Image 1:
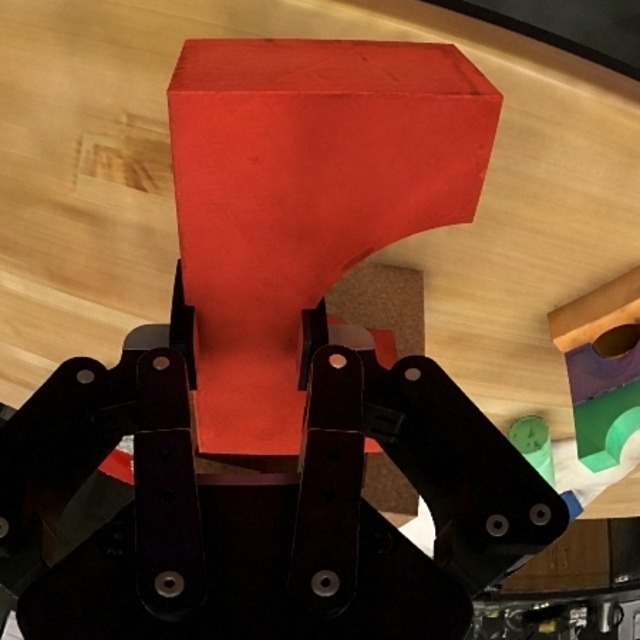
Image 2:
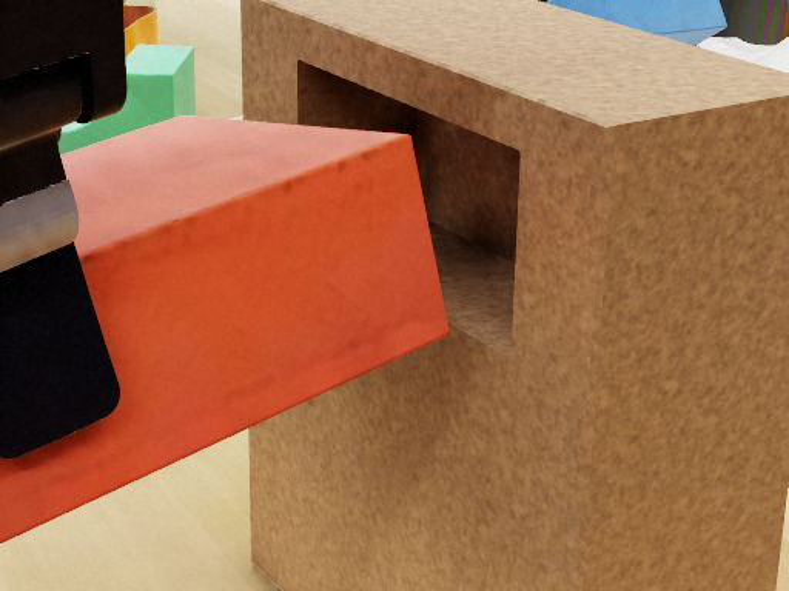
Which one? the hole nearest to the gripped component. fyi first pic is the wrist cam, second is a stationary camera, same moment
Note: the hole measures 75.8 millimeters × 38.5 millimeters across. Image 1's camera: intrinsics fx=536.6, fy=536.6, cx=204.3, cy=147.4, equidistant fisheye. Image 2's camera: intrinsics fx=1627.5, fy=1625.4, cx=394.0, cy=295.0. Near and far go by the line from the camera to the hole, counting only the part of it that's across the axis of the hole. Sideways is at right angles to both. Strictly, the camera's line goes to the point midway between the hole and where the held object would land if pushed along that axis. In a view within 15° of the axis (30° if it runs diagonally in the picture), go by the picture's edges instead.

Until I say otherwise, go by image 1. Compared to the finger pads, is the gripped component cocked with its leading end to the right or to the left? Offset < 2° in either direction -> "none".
none
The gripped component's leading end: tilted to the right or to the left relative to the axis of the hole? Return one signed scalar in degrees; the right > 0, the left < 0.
7.9
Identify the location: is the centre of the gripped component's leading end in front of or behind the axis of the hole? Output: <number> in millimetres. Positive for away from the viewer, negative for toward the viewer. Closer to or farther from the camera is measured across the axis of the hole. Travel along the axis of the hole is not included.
0.3
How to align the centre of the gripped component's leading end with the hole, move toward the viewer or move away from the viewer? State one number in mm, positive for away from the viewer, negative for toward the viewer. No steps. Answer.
-0.3
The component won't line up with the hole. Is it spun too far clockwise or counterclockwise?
It's spun 9.9° too far counterclockwise.
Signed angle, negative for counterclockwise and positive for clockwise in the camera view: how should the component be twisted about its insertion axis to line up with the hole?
9.9°
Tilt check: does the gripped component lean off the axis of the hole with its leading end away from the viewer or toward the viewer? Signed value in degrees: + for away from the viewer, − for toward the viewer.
-5.6
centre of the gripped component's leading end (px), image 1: (293, 417)
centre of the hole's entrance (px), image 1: (285, 435)
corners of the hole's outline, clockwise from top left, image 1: (211, 380), (372, 411), (364, 489), (188, 455)
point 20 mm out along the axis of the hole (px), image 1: (293, 417)
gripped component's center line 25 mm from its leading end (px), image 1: (298, 382)
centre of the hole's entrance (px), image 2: (396, 198)
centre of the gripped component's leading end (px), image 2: (305, 216)
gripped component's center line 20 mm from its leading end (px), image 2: (216, 251)
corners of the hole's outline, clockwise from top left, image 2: (297, 59), (520, 150), (510, 359), (298, 235)
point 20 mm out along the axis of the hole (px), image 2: (305, 215)
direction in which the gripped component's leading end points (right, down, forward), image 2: [0.77, -0.34, 0.55]
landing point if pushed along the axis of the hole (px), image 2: (396, 199)
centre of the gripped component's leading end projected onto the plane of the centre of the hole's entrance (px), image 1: (285, 434)
